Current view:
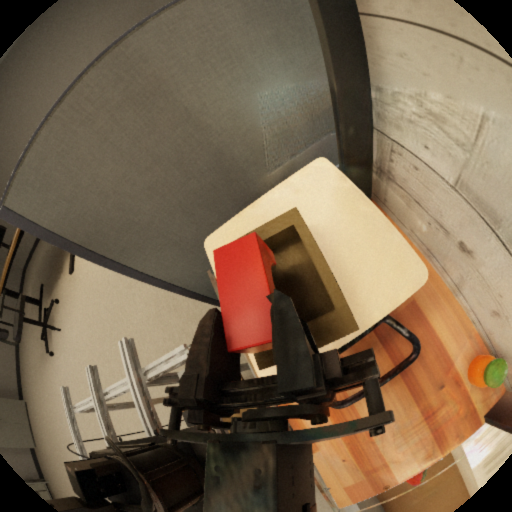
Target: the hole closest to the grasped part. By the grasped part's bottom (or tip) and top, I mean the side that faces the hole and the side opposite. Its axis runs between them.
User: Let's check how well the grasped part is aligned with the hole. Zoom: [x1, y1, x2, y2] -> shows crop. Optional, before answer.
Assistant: [110, 130, 360, 380]
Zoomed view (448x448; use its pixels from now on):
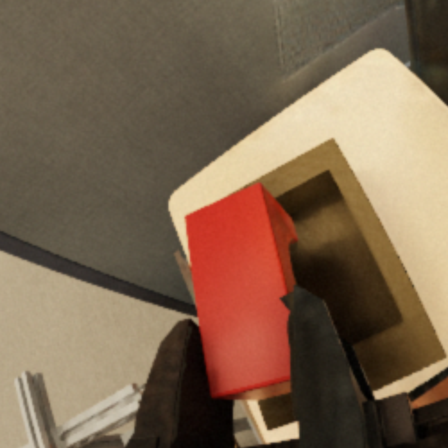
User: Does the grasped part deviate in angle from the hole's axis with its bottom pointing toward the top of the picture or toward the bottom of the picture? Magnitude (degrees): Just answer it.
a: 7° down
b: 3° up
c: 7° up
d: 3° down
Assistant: d
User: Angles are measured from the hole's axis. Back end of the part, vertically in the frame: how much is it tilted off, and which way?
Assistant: 3°, up
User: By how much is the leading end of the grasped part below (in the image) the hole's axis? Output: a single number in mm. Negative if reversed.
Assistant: +16.7
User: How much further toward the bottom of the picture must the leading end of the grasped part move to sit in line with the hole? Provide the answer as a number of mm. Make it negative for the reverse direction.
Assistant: -16.7
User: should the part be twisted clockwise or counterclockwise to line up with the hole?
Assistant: counterclockwise
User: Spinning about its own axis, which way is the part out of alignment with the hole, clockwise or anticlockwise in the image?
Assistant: It's out clockwise.
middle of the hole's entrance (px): (323, 259)
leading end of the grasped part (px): (275, 307)
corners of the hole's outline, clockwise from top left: (256, 207), (328, 168), (404, 320), (315, 361)
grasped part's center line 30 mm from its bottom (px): (236, 285)
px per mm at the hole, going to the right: 2.7
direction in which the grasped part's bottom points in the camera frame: [0.41, 0.39, 0.83]
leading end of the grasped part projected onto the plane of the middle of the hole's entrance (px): (279, 309)
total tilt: 3°
